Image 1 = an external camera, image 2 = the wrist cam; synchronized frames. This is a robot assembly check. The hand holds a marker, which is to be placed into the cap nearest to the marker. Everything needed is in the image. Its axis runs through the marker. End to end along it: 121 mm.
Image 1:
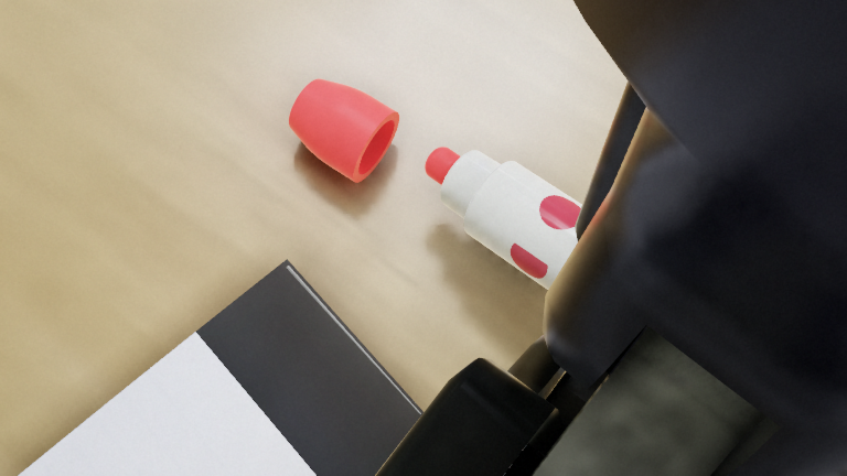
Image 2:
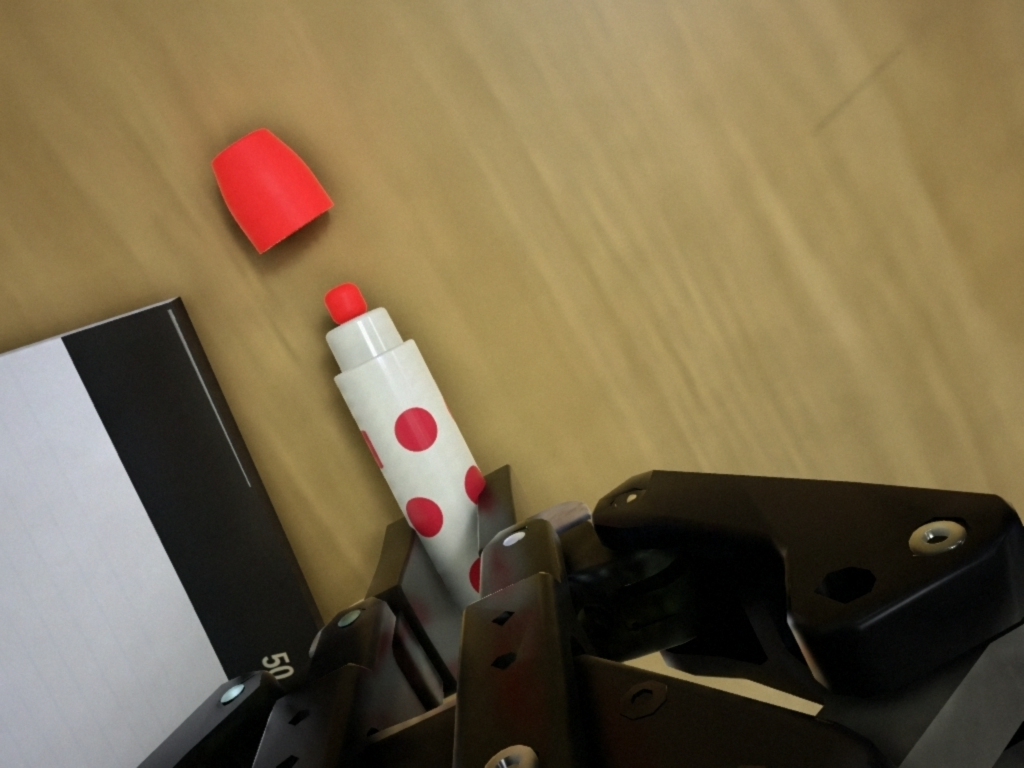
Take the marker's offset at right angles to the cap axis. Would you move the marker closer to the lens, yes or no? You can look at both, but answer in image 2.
No
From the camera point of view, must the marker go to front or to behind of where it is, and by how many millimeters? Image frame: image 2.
To behind, 9 mm
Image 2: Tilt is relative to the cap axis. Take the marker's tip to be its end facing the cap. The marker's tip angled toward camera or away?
away
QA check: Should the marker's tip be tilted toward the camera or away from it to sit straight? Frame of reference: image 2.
The tip should be tilted 10° toward the camera.
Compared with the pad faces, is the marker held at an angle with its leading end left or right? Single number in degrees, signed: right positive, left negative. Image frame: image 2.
1
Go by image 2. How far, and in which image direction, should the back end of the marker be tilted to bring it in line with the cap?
8° to the right
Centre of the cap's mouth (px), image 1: (376, 147)
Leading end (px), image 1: (432, 157)
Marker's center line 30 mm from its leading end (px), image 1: (551, 238)
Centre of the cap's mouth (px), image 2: (297, 229)
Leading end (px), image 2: (337, 287)
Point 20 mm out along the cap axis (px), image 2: (356, 313)
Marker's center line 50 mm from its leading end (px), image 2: (455, 518)
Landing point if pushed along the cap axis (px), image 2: (296, 229)
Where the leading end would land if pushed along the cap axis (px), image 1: (378, 125)
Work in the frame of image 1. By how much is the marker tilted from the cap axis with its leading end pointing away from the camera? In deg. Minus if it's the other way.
12
